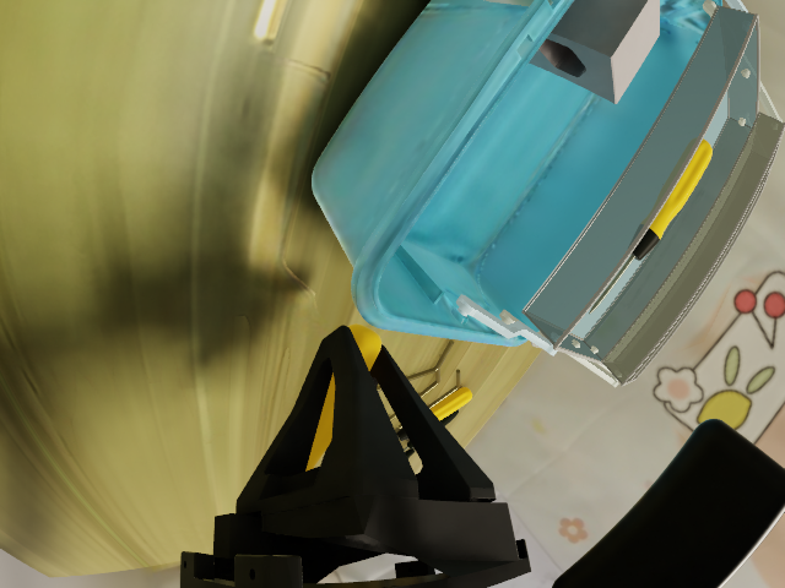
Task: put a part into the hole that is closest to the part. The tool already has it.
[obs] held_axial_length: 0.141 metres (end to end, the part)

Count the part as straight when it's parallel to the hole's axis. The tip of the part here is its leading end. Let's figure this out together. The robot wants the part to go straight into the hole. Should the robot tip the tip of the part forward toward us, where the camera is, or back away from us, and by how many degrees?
Forward toward us, 26 degrees.
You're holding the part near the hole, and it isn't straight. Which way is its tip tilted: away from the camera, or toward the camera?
away
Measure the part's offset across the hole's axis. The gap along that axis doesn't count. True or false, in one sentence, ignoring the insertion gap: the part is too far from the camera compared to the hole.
False, it is not too far from the camera.
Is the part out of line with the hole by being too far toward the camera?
Yes
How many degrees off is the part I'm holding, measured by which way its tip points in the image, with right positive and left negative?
-8°
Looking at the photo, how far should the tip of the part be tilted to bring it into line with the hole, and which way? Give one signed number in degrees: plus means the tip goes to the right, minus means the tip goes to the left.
8°
